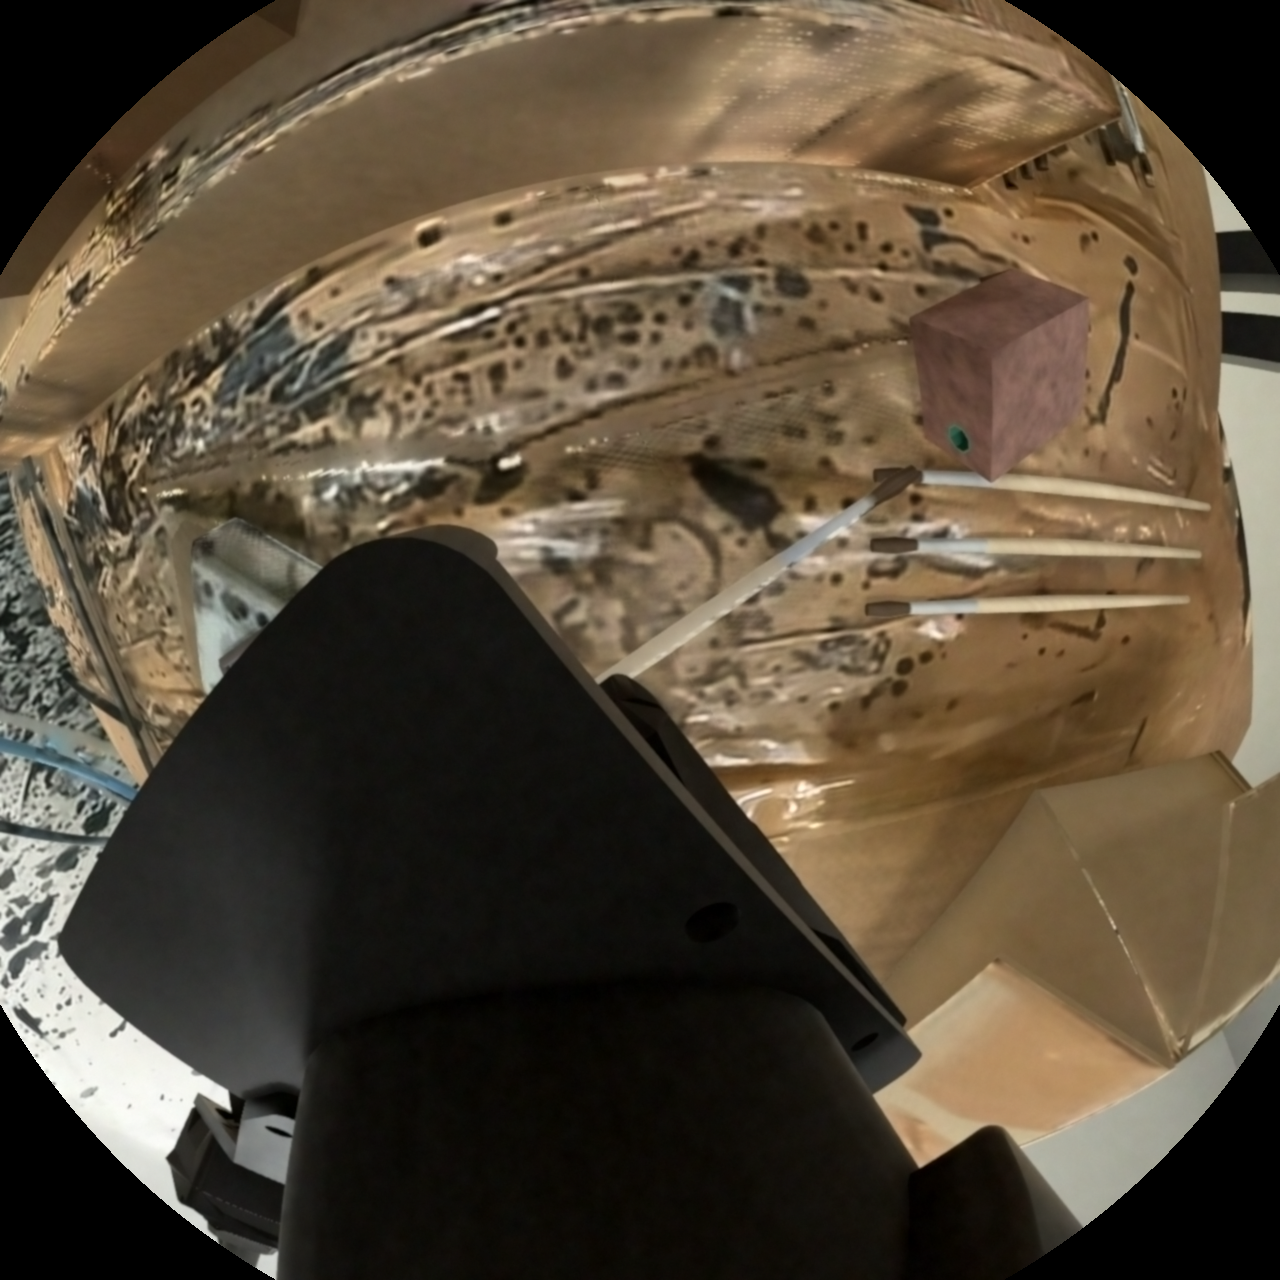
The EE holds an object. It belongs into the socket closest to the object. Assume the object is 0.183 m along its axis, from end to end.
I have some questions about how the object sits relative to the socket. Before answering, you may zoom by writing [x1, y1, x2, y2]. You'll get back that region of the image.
[810, 380, 1000, 570]
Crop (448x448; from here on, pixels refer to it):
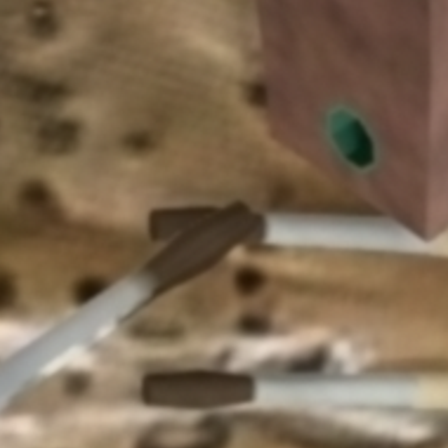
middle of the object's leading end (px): (244, 215)
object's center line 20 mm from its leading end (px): (115, 305)
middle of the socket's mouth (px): (351, 139)
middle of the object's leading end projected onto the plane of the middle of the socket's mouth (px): (319, 165)
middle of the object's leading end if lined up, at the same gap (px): (274, 191)
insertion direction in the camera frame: [0.83, -0.55, -0.13]
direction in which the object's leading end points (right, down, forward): [0.82, -0.56, -0.12]
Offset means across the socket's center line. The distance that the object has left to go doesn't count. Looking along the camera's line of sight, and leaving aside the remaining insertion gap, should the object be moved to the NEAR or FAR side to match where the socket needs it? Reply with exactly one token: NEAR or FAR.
NEAR
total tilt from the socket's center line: 1°
